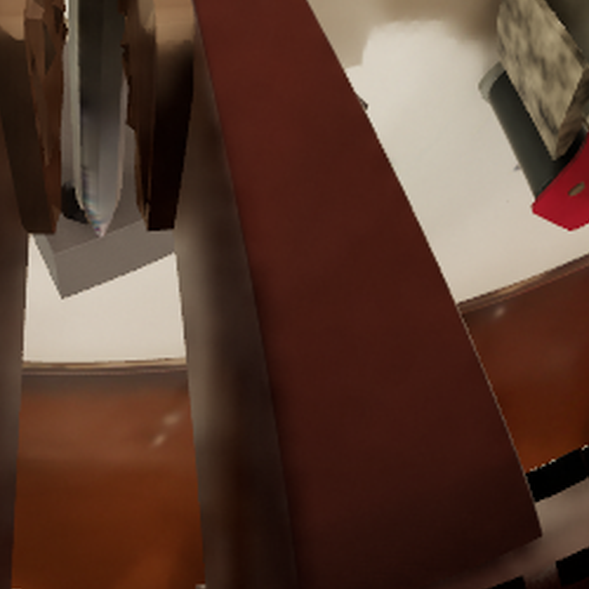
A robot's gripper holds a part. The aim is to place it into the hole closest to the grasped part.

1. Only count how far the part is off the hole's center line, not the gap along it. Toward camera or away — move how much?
8.8 mm away from the camera.

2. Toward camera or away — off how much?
8.8 mm toward the camera.

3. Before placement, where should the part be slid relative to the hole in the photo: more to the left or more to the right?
It should be slid more to the left.

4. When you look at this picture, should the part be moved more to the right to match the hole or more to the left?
left
